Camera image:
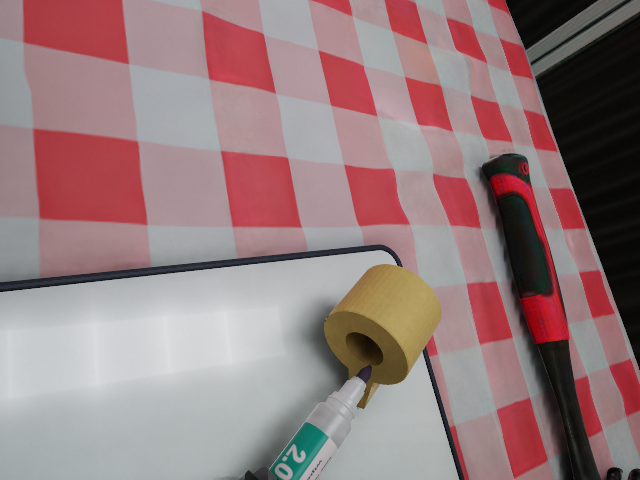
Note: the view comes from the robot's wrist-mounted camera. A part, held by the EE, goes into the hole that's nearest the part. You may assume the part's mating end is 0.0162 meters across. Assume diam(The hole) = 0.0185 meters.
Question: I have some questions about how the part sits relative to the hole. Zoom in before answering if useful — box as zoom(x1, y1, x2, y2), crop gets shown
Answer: zoom(250, 260, 470, 480)
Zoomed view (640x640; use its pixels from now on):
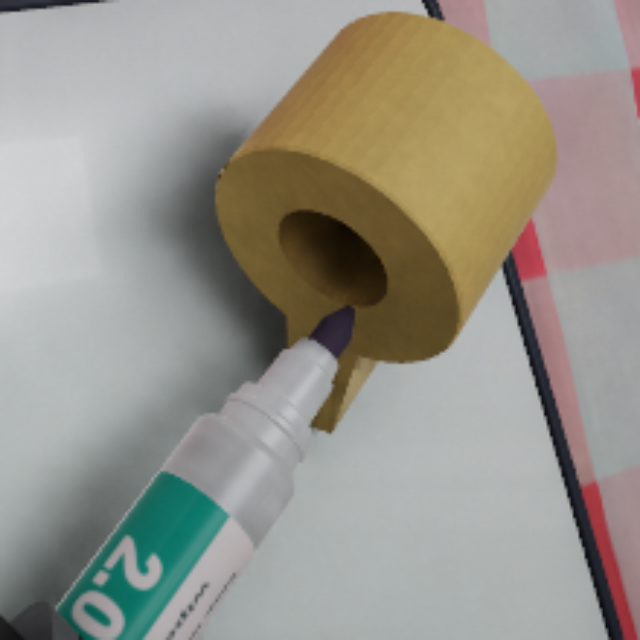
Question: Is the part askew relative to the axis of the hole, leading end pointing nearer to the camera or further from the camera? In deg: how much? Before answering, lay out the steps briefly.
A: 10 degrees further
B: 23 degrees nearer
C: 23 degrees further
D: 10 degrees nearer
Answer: If it were straight, the part would be seen about 57° from end-on
It's seen about 67° from end-on
Its rear end leans 67 - 57 = 10° further from the camera, so its leading end points nearer to the camera
Answer: D
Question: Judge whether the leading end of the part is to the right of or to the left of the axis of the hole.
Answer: right
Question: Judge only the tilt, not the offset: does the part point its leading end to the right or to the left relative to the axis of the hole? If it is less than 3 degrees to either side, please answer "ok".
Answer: ok
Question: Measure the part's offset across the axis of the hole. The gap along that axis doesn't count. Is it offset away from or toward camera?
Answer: Away
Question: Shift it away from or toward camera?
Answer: Toward
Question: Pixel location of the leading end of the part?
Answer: [351, 308]
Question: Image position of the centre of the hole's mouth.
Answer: [331, 259]
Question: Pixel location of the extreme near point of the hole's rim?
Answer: [352, 229]
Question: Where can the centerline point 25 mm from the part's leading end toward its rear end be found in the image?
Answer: [253, 446]
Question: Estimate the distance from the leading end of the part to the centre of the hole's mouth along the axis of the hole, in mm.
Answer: 2.4
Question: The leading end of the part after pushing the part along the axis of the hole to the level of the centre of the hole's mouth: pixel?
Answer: [359, 296]
